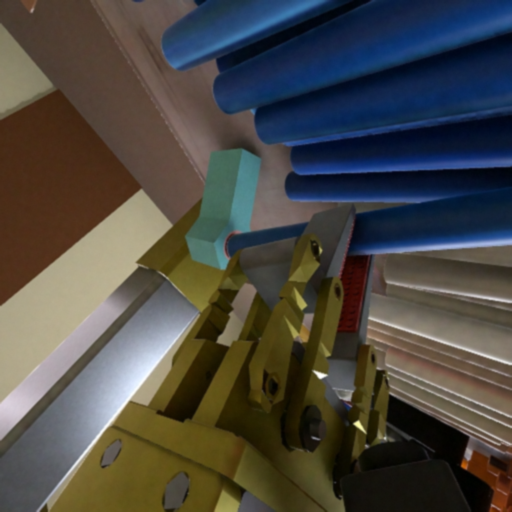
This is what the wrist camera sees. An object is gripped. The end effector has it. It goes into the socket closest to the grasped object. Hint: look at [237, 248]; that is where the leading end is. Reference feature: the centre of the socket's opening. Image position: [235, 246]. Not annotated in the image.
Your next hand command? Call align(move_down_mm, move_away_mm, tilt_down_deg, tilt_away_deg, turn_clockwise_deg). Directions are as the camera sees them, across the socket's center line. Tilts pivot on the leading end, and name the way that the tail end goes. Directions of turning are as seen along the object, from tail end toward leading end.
align(-1.7, 7.3, 13, 3, 0)
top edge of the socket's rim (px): [238, 232]
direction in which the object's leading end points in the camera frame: [-0.72, 0.06, 0.69]
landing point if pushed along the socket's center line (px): [229, 246]
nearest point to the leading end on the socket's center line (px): [243, 247]
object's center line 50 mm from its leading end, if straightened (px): [286, 260]
